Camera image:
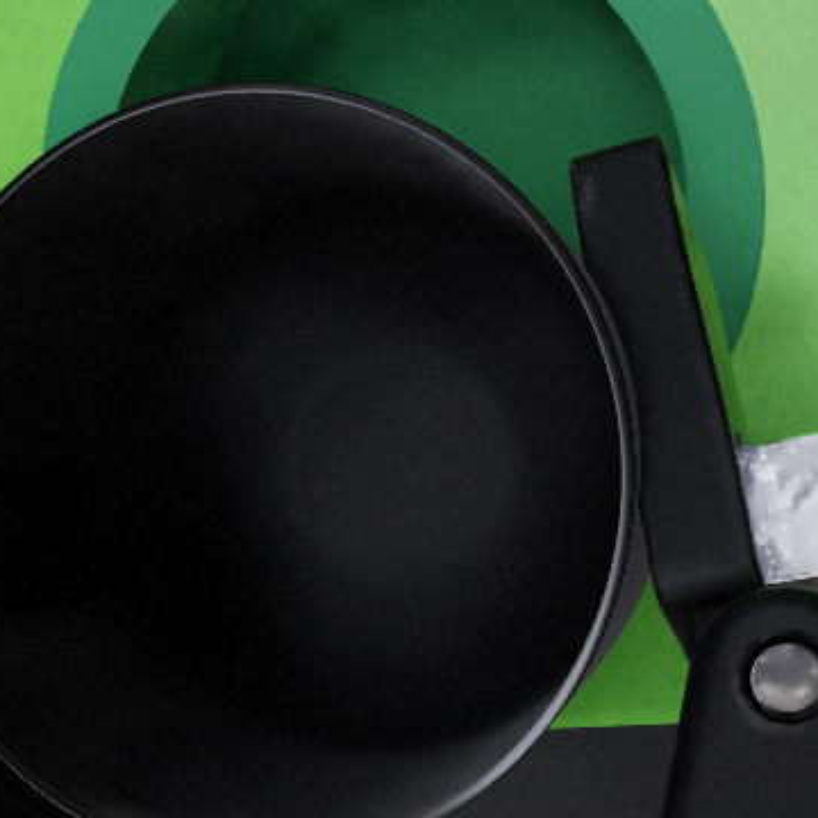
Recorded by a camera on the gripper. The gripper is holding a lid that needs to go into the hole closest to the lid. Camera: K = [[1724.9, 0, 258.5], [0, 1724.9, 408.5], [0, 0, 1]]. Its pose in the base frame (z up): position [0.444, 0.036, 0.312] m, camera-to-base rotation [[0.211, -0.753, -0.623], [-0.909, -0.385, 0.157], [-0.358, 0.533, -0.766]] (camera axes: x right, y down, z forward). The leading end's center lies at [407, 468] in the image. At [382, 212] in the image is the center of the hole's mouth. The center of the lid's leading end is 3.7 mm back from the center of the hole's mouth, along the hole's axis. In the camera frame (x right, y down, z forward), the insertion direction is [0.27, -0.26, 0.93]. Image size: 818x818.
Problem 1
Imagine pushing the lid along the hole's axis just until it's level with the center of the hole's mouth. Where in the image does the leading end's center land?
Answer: [414, 457]
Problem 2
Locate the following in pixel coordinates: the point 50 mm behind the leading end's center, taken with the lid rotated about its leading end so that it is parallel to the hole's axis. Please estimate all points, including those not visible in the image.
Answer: [272, 674]
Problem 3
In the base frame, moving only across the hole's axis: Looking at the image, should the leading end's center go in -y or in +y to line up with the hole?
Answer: +y
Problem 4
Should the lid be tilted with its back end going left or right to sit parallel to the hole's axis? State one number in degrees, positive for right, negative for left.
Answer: 3
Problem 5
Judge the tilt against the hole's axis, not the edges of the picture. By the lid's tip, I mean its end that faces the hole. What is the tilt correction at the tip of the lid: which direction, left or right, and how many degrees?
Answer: Left, 3°
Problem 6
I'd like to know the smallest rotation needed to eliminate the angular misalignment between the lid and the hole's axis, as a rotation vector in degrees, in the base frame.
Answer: [8, -15, -3]
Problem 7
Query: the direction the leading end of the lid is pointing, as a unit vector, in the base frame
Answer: [-0.55, -0.14, -0.82]
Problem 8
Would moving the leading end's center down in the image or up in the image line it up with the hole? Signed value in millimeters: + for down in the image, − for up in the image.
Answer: -24
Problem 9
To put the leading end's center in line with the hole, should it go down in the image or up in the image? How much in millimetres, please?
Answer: Up, 24 mm
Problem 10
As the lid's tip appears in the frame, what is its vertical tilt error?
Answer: Tip tilted down
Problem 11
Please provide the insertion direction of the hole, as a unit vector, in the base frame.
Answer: [-0.33, 0.00, -0.95]
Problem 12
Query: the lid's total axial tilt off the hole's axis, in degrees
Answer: 17°
